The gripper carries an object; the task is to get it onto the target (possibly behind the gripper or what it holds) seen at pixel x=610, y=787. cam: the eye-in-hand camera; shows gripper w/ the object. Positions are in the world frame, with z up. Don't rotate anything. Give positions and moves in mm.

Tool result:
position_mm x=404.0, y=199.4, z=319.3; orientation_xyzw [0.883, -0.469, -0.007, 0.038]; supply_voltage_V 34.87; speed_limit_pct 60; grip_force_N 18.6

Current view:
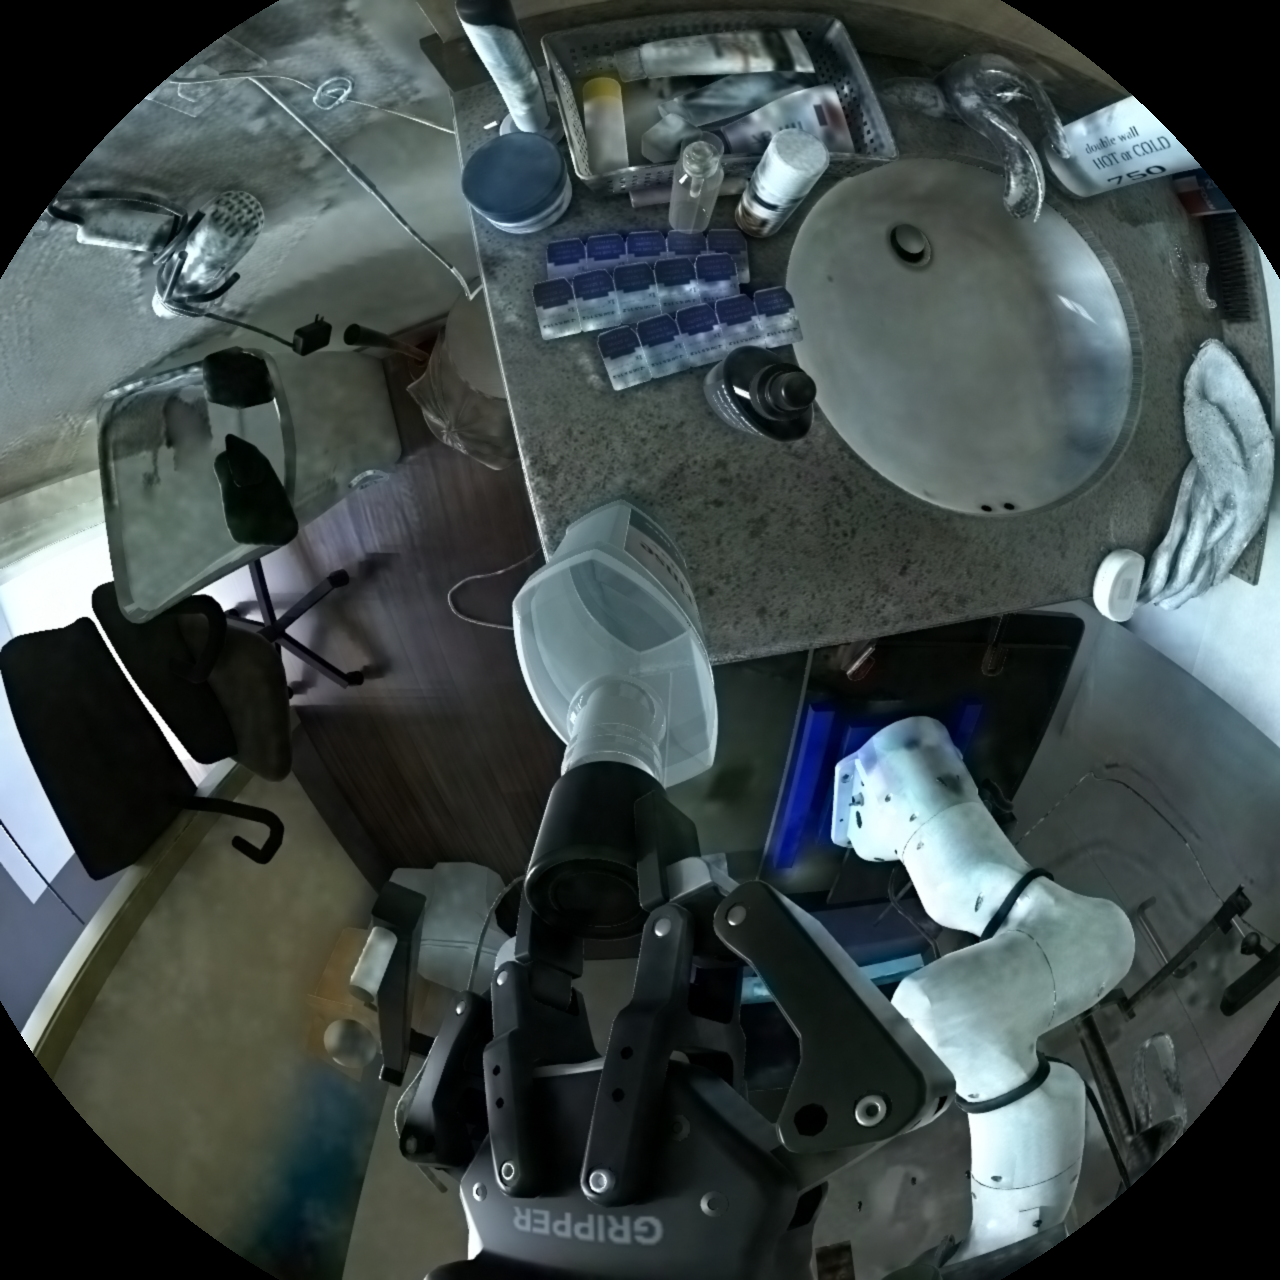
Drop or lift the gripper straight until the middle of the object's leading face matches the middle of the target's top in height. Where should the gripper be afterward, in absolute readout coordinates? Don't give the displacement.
x=404.0, y=199.4, z=310.0
